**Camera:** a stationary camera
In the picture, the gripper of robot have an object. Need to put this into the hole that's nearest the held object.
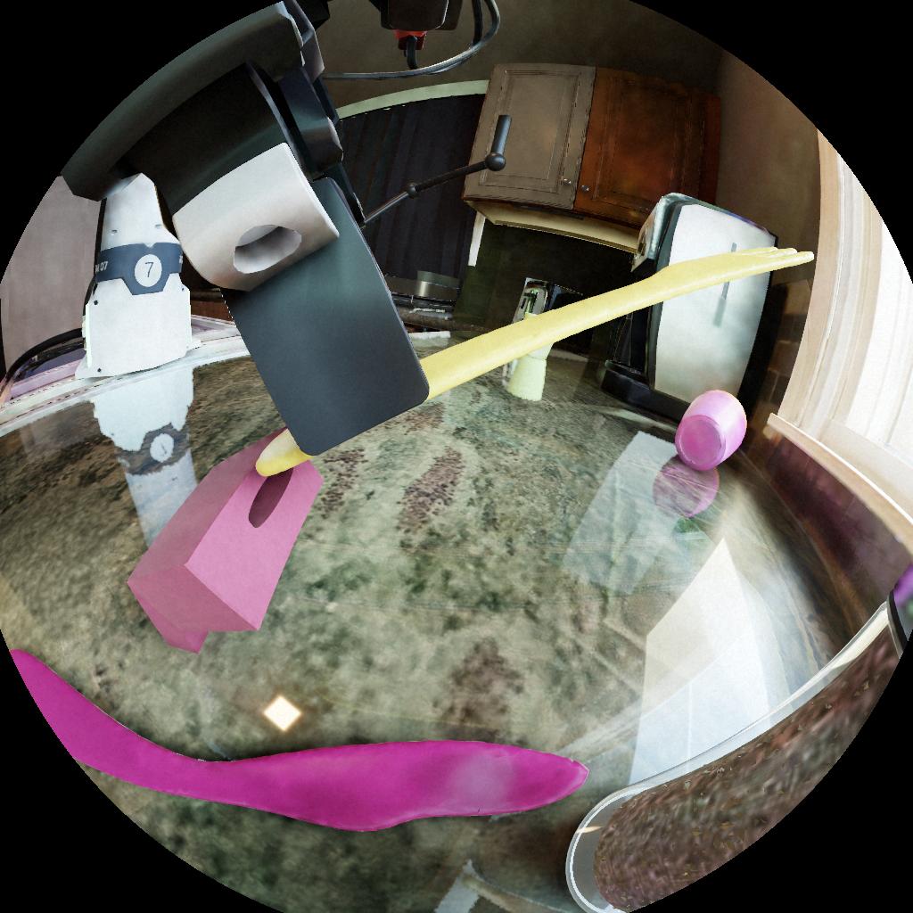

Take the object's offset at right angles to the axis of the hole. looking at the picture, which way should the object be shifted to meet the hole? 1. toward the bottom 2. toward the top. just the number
1
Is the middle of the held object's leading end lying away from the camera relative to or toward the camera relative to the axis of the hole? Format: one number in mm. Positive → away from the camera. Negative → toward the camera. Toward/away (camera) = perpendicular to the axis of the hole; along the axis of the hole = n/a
-2.5
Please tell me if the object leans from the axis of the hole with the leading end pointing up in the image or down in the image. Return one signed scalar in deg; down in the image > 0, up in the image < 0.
+3
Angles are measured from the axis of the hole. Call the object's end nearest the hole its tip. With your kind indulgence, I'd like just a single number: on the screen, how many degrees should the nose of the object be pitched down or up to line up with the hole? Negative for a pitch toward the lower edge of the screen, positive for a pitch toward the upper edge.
+3°
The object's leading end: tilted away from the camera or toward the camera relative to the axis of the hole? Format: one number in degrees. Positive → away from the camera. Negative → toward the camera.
-7
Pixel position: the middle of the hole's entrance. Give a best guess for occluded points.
(272, 490)
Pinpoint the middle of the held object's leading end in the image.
(261, 460)
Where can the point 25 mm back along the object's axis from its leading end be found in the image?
(353, 410)
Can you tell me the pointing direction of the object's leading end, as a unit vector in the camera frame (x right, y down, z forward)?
[-0.91, 0.40, 0.08]
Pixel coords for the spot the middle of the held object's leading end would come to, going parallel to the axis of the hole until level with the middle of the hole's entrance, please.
(254, 464)
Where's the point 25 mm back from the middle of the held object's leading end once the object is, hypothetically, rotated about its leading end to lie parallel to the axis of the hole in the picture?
(351, 418)
